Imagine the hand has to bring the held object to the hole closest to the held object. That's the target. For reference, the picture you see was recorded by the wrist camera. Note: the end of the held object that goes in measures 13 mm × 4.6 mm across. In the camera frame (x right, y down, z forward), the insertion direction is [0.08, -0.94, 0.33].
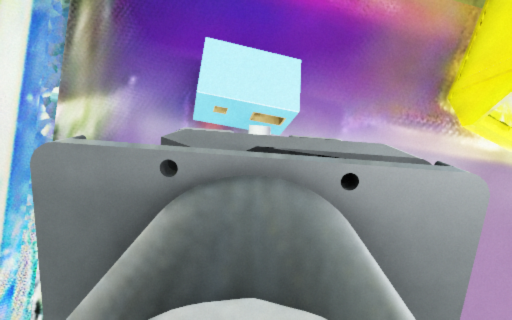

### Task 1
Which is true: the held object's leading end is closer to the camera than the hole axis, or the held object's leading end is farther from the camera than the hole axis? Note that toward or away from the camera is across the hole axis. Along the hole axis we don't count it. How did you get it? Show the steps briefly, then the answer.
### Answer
Leading end at (259,127), hole at (267,119)
Gap along the axis ≈ 6.9 mm
Pushed straight in, it lands at (260,116)
Its miss has a component of 1.8 px closer to the camera
Scale that way ≈ 0.77 px/mm
Offset = 1.8 / 0.77 = 2.3 mm
Answer: Closer

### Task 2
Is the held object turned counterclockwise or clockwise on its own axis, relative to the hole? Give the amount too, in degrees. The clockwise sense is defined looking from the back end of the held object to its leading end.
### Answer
12 degrees counterclockwise
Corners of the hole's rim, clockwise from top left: (254,112), (284,118), (279,125), (250,119)
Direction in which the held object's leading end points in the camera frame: [0.07, -0.96, 0.27]
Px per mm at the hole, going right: 1.6
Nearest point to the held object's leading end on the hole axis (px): (266,129)
